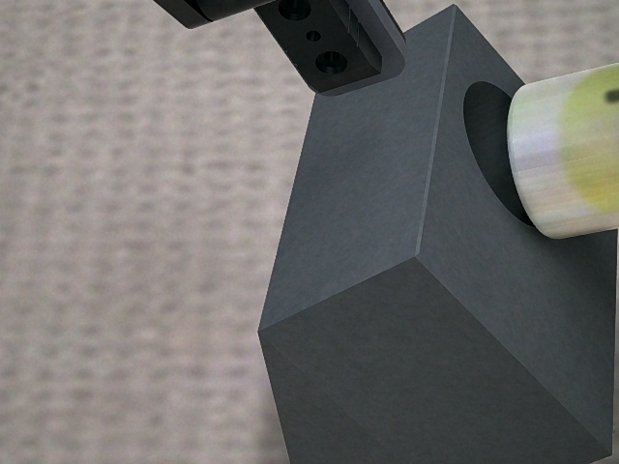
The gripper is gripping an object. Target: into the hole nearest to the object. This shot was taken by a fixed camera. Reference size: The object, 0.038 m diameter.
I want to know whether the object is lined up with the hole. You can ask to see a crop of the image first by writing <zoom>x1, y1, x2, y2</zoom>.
<zoom>259, 20, 619, 380</zoom>
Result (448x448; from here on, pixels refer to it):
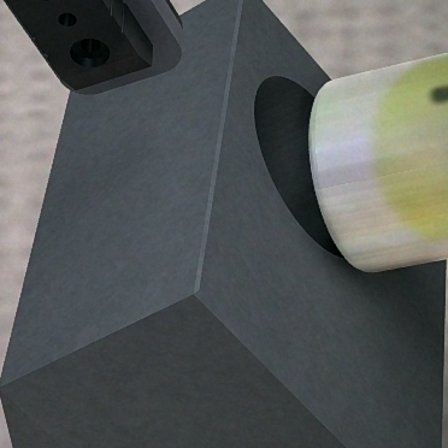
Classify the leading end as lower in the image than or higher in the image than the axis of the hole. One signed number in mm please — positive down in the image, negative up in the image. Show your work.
Leading end at (345, 177), hole at (314, 166)
Gap along the axis ≈ 4.3 mm
Pushed straight in, it lands at (327, 186)
Its miss has a component of 24.0 px down in the image
Scale that way ≈ 5.15 px/mm
Offset = 24.0 / 5.15 = 4.7 mm
Answer: 4.7
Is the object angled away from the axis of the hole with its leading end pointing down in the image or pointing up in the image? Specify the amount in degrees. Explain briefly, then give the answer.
Leading end at (345, 177)
10 mm back along its center line: (394, 167)
If it were straight, that would be at (389, 156)
The difference has a component of 12.3 px down in the image
At about 5.24 px/mm, that's 12.3 / 5.24 = 2.3 mm
Its back end leans asin(2.3 / 10) = 13° that way, so its leading end points up in the image
Answer: up, 13 degrees
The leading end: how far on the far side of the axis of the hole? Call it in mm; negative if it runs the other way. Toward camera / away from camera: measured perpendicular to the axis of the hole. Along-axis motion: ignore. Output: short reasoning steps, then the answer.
Leading end at (345, 177), hole at (314, 166)
Gap along the axis ≈ 4.3 mm
Pushed straight in, it lands at (327, 186)
Its miss has a component of 2.8 px away from the camera
Scale that way ≈ 2.15 px/mm
Offset = 2.8 / 2.15 = 1.3 mm
Answer: 1.3
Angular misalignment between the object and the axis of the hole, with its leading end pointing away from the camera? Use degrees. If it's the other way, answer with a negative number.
-2
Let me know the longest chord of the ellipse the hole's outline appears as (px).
200 px
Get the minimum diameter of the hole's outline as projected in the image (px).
83 px
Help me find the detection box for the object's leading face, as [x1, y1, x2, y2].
[304, 82, 384, 273]
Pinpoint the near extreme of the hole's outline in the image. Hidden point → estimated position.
(274, 185)
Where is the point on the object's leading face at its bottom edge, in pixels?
(369, 271)
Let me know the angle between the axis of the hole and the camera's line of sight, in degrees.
66 degrees
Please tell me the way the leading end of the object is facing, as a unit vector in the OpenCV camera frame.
[-0.85, 0.17, 0.49]
